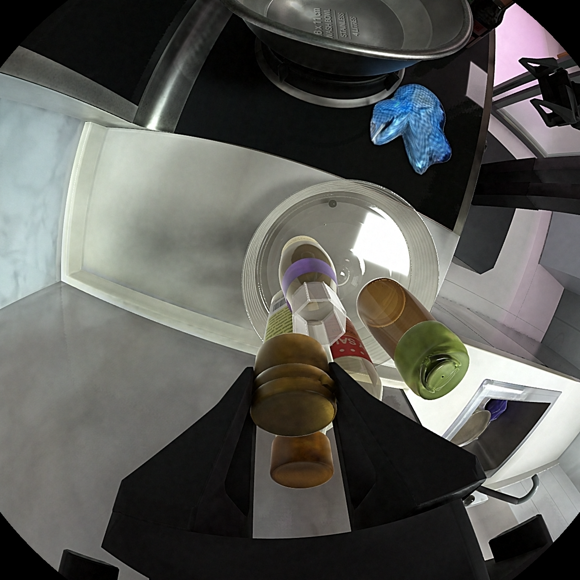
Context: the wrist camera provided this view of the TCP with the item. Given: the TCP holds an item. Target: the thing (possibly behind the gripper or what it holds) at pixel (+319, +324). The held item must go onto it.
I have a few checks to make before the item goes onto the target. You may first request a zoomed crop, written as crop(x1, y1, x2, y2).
crop(160, 270, 350, 460)
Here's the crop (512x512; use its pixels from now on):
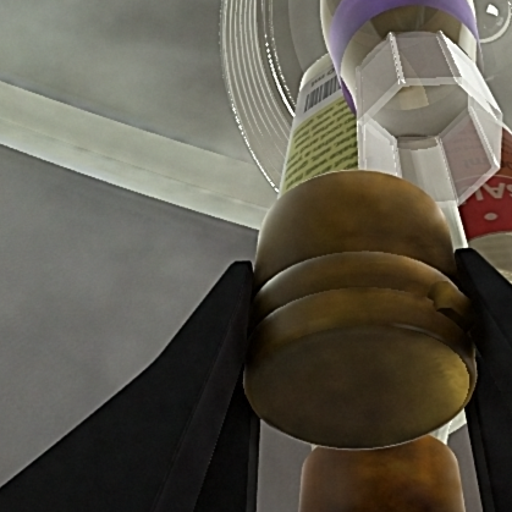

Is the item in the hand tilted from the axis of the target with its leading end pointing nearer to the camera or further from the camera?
Nearer

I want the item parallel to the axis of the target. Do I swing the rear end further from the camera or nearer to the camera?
Nearer

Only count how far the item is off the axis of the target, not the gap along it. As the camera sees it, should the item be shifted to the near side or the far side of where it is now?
the near side

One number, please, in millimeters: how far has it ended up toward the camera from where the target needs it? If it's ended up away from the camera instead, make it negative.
-13 mm

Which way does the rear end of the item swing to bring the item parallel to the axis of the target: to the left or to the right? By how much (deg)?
1 degree left
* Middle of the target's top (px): (430, 146)
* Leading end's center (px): (354, 244)
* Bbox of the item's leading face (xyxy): [259, 167, 449, 308]
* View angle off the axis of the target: 26 degrees
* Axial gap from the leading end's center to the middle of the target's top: 1.0 cm
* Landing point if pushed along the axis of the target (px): (353, 214)
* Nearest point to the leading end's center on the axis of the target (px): (436, 172)
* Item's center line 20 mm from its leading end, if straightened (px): (354, 315)
